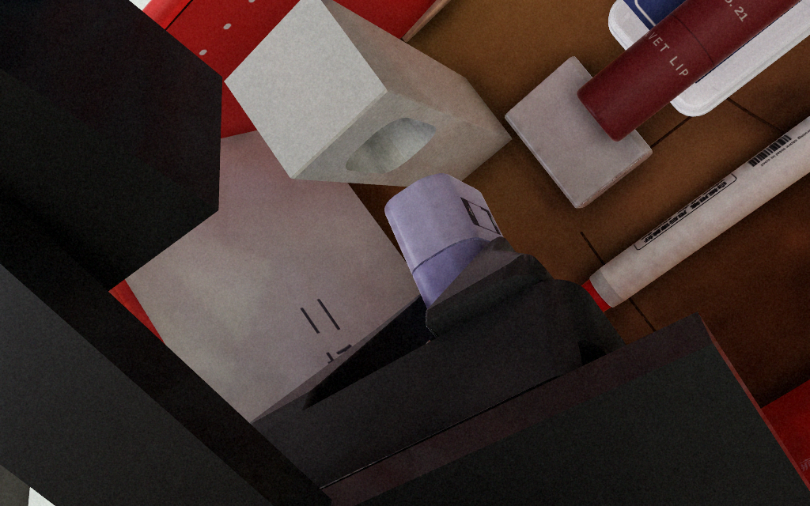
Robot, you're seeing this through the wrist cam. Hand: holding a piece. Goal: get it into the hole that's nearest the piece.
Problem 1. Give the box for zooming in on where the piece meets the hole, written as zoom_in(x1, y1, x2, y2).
zoom_in(300, 60, 550, 310)
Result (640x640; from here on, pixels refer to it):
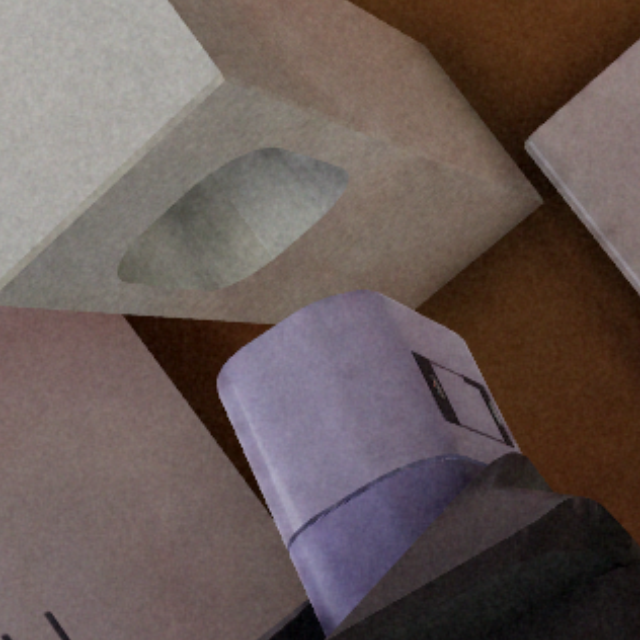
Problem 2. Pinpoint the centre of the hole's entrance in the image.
[239, 224]
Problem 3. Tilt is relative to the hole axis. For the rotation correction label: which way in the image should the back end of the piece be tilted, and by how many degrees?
Right, 9.8°
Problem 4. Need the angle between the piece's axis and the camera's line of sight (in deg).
67.7
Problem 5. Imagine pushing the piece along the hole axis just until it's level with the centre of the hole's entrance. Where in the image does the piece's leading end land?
[242, 222]
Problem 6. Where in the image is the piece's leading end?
[343, 360]
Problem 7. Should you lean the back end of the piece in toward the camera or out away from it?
away
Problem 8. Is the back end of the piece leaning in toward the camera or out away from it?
toward
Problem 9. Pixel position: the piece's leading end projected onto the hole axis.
[340, 362]
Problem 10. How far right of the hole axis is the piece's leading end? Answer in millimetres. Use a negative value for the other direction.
+0.4
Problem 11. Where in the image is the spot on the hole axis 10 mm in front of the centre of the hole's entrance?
[290, 293]
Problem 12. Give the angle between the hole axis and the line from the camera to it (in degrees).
71.9
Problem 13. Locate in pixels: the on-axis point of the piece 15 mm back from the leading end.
[398, 476]
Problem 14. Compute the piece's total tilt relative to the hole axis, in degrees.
14.1
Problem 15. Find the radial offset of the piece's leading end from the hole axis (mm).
0.4
